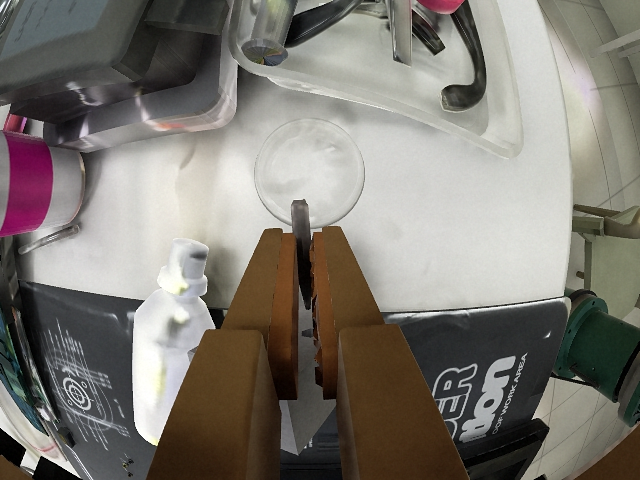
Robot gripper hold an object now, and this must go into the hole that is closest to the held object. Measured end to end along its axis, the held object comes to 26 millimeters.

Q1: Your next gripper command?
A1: Tilt the object's rear end 5° away from the camera, pivoting on its leading end. Shift the object 5.5 mm away from the camera. Then guide it straight in.

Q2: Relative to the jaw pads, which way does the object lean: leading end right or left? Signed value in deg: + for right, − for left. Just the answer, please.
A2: 2

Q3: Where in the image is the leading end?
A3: (308, 308)

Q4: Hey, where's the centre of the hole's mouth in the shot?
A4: (310, 332)

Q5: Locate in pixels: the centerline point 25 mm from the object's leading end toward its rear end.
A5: (299, 205)

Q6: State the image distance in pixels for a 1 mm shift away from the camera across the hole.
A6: 1.6

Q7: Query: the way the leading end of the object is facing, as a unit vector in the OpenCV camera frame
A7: [0.06, 0.97, 0.23]

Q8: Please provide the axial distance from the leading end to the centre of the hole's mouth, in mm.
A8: 9.4 mm

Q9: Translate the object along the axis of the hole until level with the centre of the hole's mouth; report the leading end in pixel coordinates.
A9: (311, 342)

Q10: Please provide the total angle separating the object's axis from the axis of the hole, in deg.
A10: 6°
